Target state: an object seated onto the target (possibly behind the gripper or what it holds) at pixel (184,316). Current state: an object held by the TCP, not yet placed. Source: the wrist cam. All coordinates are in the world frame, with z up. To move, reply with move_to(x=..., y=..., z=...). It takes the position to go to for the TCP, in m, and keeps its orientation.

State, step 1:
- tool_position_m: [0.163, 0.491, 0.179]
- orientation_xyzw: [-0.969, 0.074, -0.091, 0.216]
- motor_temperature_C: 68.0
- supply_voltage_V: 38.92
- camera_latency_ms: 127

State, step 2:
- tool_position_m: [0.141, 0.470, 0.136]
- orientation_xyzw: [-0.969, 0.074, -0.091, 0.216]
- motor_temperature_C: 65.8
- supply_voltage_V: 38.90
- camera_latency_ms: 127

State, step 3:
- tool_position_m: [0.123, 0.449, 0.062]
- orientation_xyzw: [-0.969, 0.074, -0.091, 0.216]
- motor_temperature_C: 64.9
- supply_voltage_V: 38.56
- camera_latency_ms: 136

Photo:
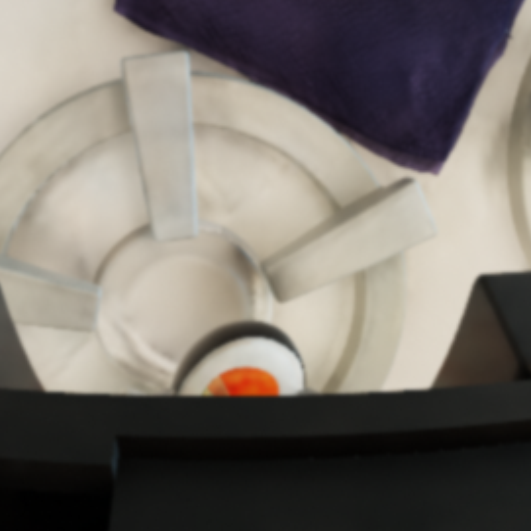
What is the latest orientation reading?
[-0.969, 0.074, -0.091, 0.216]

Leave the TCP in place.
move_to(x=0.123, y=0.449, z=0.062)
